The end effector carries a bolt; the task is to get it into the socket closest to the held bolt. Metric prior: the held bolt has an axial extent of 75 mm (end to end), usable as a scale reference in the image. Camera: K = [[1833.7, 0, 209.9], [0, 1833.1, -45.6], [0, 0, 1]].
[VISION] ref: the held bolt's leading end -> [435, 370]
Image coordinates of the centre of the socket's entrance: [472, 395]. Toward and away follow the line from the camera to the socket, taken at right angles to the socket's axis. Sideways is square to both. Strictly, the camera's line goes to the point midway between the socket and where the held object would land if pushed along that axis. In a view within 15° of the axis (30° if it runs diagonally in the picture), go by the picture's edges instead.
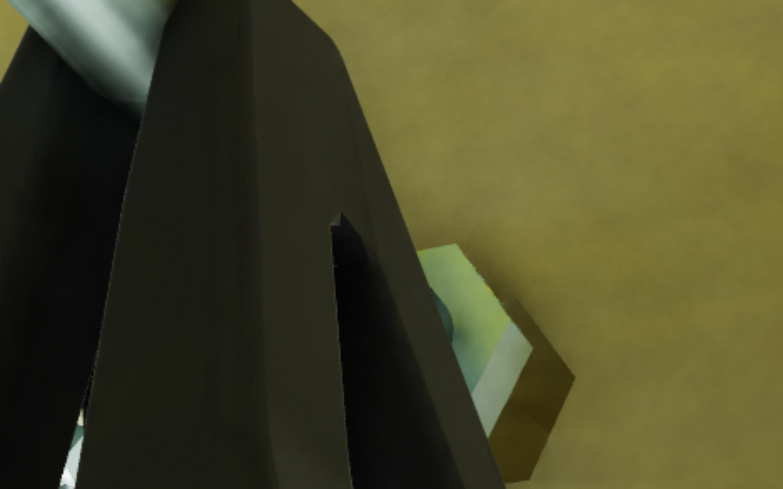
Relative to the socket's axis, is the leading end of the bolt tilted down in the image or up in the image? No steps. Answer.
Down

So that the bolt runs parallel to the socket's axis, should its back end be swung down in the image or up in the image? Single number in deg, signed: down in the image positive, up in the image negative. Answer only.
4

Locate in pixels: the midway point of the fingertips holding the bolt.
[189, 11]

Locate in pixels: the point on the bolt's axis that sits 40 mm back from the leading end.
[159, 61]

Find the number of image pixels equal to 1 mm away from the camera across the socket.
12.3

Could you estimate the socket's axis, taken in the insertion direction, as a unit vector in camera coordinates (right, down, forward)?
[0.51, 0.52, 0.69]

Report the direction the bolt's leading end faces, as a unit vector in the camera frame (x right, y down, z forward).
[0.46, 0.58, 0.67]

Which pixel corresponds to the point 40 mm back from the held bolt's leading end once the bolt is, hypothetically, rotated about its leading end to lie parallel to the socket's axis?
[126, 106]

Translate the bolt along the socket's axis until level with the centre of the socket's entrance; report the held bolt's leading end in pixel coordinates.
[467, 398]
